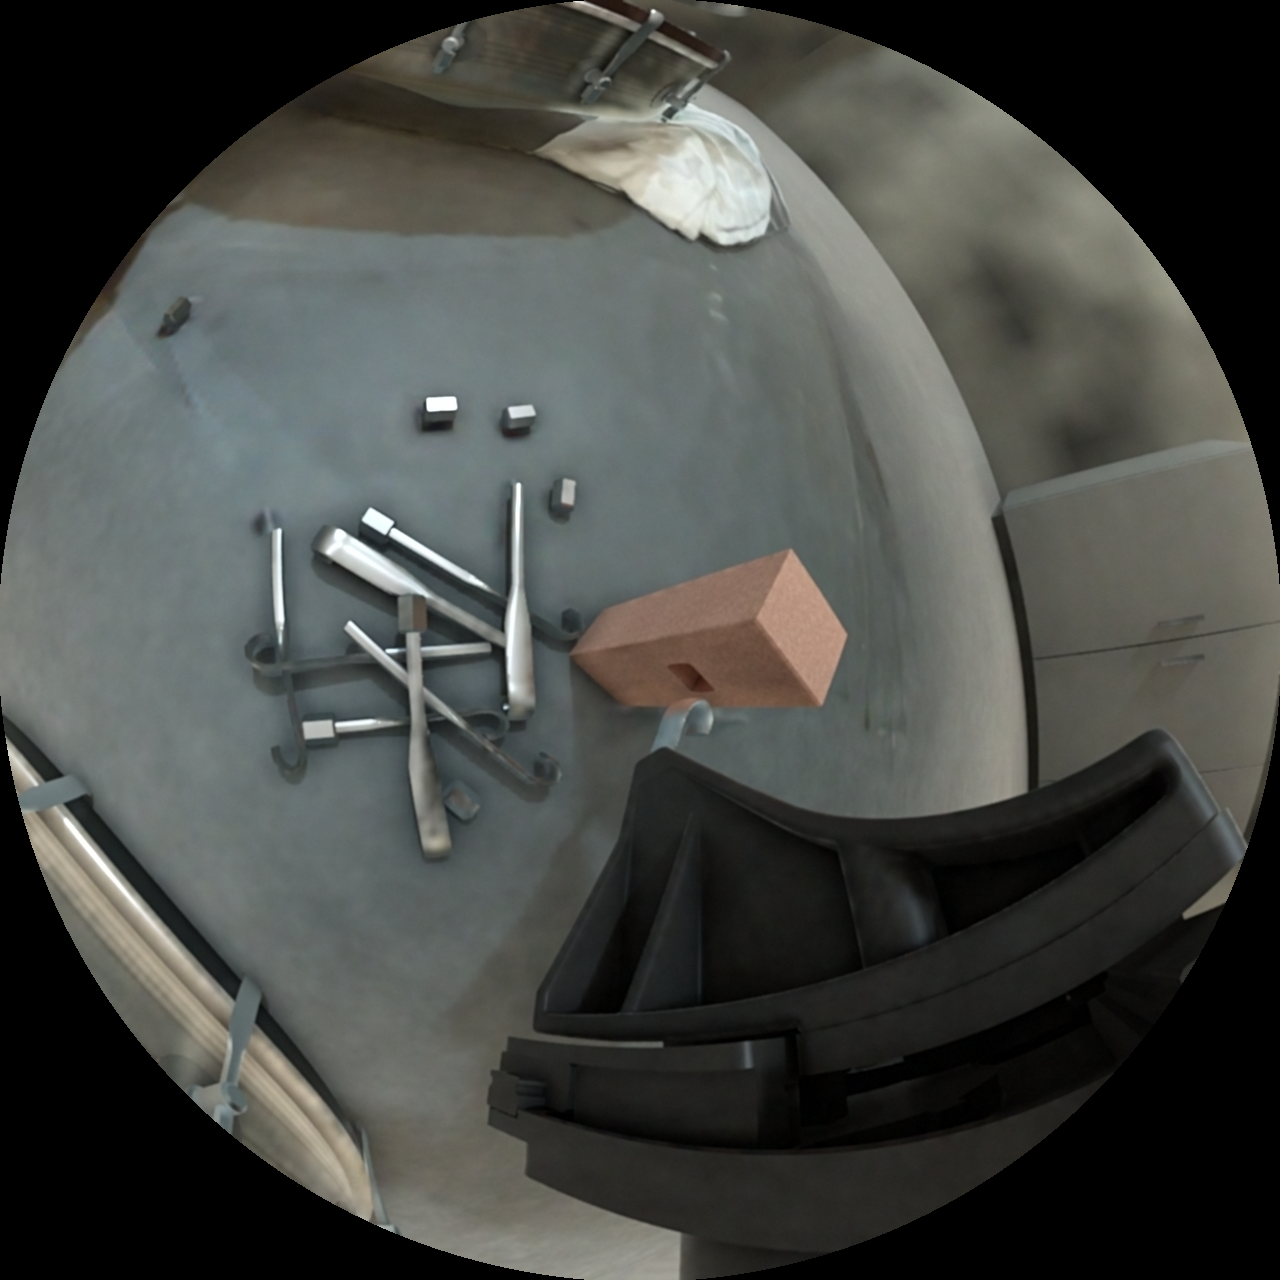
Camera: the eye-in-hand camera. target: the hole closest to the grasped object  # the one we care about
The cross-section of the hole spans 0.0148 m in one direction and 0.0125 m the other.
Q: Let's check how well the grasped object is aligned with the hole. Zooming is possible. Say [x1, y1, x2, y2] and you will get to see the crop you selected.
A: [630, 610, 780, 760]
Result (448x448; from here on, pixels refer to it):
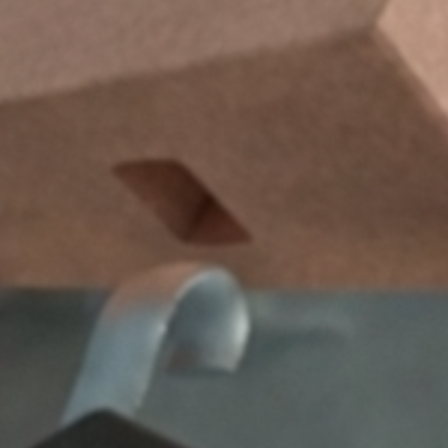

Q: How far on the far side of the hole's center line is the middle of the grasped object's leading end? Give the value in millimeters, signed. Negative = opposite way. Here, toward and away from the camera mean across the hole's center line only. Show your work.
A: Leading end at (197, 270), hole at (181, 203)
Gap along the axis ≈ 6.2 mm
Pushed straight in, it lands at (223, 225)
Its miss has a component of 2.7 px closer to the camera
Scale that way ≈ 4.02 px/mm
Offset = 2.7 / 4.02 = 0.7 mm
=> -0.7

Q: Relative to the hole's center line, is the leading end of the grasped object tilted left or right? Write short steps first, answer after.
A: Leading end at (197, 270)
10 mm back along its center line: (166, 353)
If it were straight, that would be at (153, 347)
The difference has a component of 14.8 px right
At about 9.6 px/mm, that's 14.8 / 9.6 = 1.5 mm
Its tail end leans asin(1.5 / 10) = 9° that way, so its leading end points left
=> Left

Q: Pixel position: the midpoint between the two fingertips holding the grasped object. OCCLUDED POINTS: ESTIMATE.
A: (89, 446)

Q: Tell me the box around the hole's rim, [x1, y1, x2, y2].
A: [104, 155, 260, 246]

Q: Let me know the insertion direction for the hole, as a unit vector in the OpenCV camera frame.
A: [0.51, -0.74, 0.45]

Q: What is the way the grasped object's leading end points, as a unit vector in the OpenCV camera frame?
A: [0.37, -0.80, 0.47]
